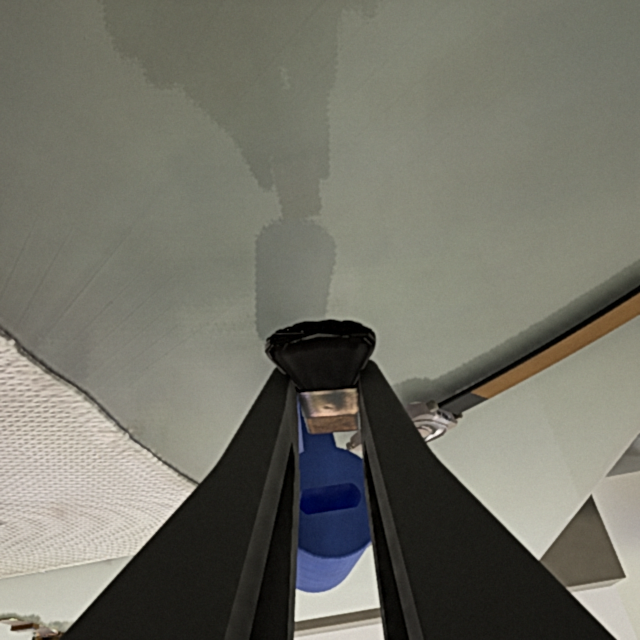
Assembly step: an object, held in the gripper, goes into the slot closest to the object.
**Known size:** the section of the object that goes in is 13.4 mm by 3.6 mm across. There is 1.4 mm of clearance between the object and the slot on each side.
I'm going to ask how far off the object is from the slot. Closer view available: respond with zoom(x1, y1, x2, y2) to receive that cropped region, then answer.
zoom(210, 250, 490, 530)
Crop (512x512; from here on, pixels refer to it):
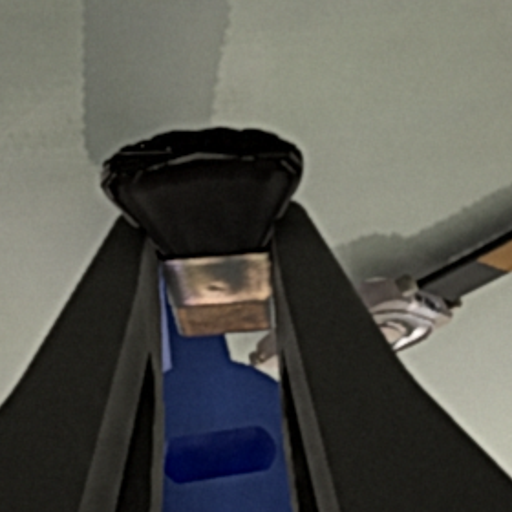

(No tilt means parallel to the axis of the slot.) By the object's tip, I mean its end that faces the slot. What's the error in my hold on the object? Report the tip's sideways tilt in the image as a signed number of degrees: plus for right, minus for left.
10°

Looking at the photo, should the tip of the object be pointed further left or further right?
It should be pointed further left.

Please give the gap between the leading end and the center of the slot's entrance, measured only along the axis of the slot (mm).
22.6

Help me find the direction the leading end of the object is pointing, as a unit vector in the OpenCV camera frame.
[0.09, 0.57, 0.82]

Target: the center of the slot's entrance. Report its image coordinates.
[218, 454]

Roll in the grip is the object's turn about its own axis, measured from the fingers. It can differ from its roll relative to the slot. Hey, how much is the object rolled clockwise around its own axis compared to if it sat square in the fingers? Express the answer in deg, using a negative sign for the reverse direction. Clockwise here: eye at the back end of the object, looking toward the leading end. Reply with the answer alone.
-1

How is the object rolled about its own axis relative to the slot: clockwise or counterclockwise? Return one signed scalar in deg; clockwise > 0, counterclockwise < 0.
8

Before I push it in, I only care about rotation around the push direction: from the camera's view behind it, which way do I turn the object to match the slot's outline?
Counterclockwise

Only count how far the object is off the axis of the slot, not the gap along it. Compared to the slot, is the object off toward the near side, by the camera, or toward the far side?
Toward the far side, 8.3 mm.

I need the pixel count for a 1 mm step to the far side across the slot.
7.2

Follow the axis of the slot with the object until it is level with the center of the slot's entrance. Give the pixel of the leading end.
[208, 390]

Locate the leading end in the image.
[226, 324]

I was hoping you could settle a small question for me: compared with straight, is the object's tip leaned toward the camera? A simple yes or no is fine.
No

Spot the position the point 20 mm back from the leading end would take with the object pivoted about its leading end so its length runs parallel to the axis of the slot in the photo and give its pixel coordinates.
[248, 246]
